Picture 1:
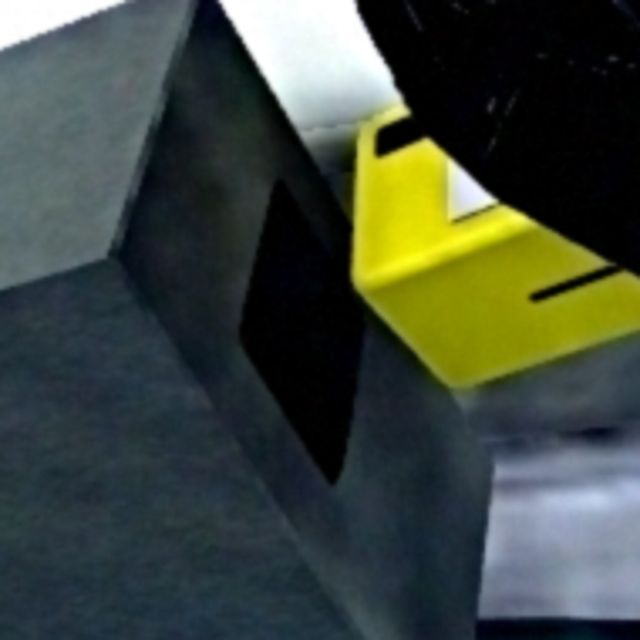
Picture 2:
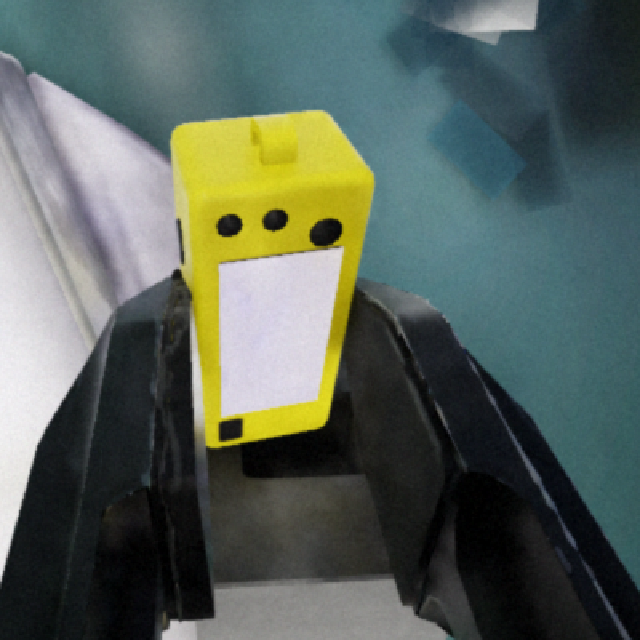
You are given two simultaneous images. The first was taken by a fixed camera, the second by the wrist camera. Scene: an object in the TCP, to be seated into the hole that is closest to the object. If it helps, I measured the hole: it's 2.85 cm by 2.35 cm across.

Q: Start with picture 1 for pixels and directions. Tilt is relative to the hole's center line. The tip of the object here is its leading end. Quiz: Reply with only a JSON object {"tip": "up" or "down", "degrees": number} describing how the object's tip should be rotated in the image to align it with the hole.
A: {"tip": "up", "degrees": 6}
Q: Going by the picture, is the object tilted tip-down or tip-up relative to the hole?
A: tip-down
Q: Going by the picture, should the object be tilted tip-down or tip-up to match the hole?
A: tip-up
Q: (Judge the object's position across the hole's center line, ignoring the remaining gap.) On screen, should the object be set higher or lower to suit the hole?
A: lower
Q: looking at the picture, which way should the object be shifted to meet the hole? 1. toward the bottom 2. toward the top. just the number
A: 1
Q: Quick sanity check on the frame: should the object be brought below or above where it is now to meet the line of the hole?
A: Below
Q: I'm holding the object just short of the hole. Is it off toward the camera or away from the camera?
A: It's off away from the camera.
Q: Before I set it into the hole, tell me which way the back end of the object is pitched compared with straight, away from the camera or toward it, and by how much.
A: Toward the camera by 4°
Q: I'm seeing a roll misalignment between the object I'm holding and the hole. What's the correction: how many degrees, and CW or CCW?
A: 9° CW
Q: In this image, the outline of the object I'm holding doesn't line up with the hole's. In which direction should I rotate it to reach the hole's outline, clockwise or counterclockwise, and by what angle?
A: Clockwise, 9°.
